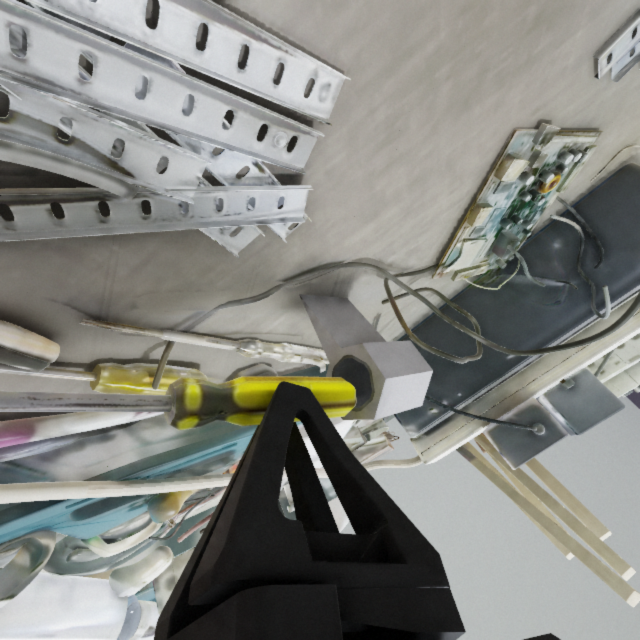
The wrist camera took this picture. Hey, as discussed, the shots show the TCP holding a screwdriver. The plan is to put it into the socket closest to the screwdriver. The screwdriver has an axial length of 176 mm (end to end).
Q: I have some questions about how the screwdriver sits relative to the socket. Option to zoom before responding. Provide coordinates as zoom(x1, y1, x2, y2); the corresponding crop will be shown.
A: zoom(210, 310, 450, 550)
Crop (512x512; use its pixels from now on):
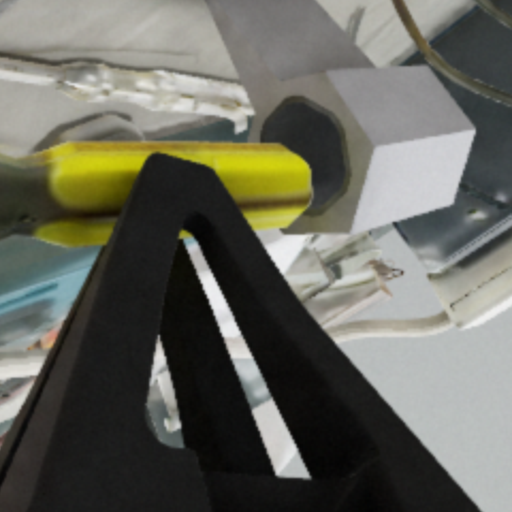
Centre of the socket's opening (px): [303, 154]

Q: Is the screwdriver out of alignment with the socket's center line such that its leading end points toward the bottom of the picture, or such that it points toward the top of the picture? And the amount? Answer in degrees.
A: 8 deg down

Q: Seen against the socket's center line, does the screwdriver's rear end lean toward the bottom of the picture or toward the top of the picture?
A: Up
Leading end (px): [297, 185]
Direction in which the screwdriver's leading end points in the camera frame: [0.79, 0.12, 0.61]
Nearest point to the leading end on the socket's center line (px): [293, 156]
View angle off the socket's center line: 42 deg
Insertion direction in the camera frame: [0.72, 0.01, 0.69]
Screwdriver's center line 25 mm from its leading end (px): [214, 187]

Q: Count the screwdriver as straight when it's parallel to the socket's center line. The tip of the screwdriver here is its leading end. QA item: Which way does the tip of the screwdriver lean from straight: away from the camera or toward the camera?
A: The tip leans 4° toward the camera.

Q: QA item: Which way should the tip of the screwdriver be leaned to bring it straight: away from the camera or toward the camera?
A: The tip should be leaned 4° away from the camera.
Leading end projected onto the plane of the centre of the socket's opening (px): [306, 183]
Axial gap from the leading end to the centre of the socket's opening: 3.3 mm
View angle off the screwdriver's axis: 47 deg
